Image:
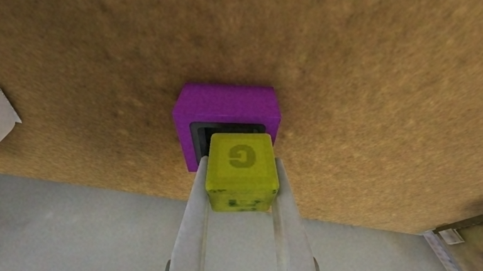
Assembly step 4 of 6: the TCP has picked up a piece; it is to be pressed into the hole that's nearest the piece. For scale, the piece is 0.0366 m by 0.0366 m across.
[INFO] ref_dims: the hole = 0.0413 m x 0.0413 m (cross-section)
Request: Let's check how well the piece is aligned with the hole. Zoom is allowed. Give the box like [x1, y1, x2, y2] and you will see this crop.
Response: [170, 90, 340, 260]
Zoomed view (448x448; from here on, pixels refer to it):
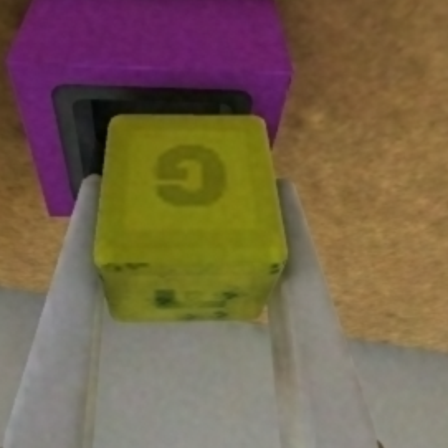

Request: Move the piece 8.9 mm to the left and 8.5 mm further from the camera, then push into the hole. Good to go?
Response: No. Tilt the piece's tail end 5 degrees nearer to the camera, pivoting on its leading end. Then make that move, and push it straight in.

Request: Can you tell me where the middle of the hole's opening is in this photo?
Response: (152, 154)

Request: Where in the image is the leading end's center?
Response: (185, 156)

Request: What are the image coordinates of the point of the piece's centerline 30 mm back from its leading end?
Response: (188, 267)

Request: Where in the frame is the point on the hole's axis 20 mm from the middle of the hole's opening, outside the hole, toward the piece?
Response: (149, 214)

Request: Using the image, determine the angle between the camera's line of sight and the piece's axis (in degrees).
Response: 54 degrees

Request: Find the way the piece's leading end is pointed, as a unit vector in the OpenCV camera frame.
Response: [-0.02, -0.76, 0.65]

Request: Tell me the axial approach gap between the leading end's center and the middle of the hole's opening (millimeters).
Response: 7.7 mm

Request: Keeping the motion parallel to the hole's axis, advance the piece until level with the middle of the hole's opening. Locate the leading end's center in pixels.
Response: (185, 134)

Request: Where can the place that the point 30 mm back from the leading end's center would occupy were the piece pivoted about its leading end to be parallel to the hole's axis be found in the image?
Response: (186, 262)

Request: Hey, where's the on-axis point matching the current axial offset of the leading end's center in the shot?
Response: (151, 176)

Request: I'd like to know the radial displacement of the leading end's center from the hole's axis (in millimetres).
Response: 12.3 mm
